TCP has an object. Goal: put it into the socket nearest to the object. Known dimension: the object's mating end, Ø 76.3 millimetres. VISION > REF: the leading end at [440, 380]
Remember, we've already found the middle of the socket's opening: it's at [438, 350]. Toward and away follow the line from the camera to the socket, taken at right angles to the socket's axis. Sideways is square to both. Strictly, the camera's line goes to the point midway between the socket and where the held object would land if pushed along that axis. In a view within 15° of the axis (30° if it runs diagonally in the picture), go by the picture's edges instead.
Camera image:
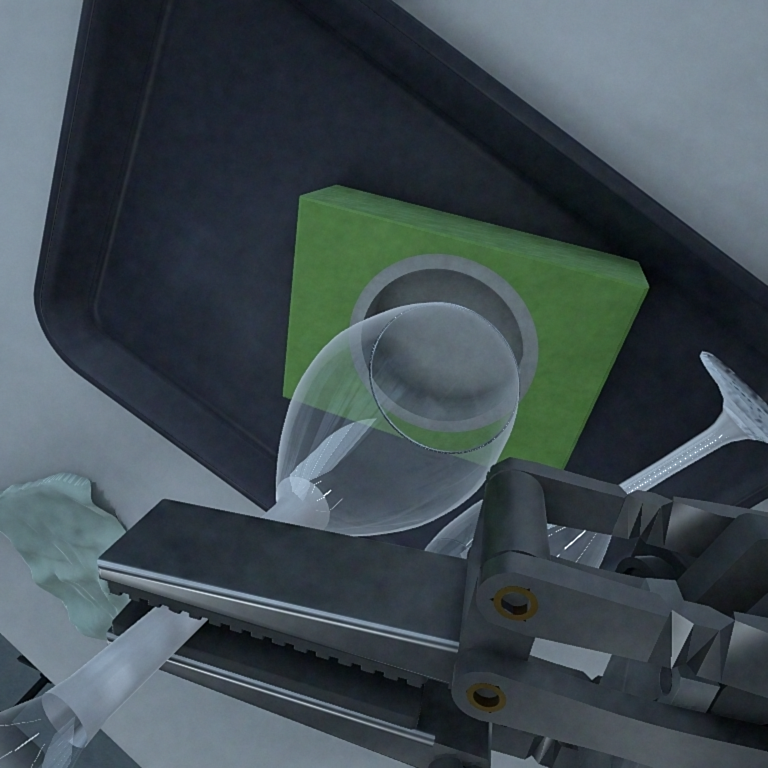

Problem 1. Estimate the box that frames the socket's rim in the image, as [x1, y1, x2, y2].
[361, 268, 523, 421]
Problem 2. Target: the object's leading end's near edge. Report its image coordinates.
[478, 313]
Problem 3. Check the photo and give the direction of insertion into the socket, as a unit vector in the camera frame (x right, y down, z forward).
[0.31, -0.45, 0.84]
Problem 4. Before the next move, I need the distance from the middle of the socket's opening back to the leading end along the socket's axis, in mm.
20.8 mm
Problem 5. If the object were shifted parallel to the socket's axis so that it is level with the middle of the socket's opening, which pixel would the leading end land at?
[449, 361]
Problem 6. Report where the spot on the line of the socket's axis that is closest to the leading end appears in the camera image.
[427, 368]
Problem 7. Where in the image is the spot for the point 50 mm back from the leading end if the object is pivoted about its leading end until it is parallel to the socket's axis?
[410, 440]
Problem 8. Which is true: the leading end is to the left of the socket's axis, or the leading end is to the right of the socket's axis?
Right
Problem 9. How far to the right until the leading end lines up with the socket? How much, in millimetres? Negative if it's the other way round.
-7.5
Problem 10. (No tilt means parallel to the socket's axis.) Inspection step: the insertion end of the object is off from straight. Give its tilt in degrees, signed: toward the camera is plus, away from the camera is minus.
-4°
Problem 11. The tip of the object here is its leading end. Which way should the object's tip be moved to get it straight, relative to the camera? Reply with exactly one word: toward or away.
toward
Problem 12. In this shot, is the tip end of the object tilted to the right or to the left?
It's tilted to the right.
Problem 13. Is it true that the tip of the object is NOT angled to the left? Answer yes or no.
yes
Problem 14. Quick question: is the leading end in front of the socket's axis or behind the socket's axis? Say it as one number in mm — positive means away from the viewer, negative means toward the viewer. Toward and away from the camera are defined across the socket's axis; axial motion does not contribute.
+2.7
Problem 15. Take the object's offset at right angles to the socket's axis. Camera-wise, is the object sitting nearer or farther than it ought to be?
farther
